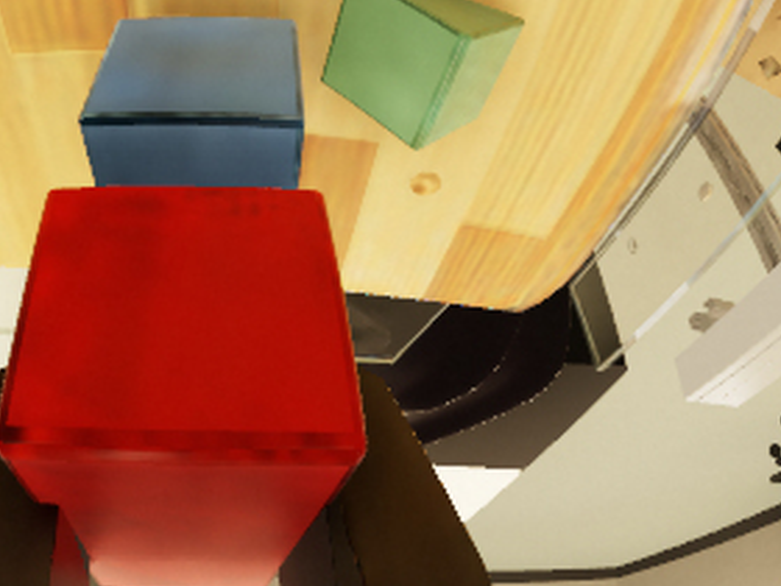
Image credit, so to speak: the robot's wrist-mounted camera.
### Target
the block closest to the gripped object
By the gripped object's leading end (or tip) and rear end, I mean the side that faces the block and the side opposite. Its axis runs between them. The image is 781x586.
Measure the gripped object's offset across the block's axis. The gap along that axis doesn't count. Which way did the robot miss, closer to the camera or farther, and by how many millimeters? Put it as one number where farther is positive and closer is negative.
-3 mm
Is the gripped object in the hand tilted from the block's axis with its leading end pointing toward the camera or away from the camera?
away
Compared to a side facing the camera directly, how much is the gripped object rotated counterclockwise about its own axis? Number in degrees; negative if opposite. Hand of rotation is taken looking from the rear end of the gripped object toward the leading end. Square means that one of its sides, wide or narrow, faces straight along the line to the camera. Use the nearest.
1
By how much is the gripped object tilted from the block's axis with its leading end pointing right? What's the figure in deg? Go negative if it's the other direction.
-5
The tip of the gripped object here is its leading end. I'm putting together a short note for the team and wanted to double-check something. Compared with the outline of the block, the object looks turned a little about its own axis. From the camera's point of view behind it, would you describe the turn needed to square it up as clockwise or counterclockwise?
Counterclockwise
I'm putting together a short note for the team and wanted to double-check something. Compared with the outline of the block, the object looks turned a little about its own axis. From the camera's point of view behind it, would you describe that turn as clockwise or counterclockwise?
Clockwise
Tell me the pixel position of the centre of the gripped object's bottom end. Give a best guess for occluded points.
(186, 347)
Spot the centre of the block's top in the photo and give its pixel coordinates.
(199, 266)
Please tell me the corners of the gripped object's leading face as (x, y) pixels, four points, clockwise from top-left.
(45, 186), (326, 188), (263, 437), (109, 434)
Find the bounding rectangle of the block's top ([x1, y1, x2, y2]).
[71, 117, 308, 362]
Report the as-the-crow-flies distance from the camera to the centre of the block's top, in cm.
9.4 cm
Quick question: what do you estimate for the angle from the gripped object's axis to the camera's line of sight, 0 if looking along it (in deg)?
57°
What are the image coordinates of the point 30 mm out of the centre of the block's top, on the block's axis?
(178, 441)
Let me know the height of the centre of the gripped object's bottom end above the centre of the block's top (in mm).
17 mm
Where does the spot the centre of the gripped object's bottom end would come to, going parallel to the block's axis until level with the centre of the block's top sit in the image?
(197, 256)
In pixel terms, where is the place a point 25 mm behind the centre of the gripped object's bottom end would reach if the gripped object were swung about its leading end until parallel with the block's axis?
(164, 519)
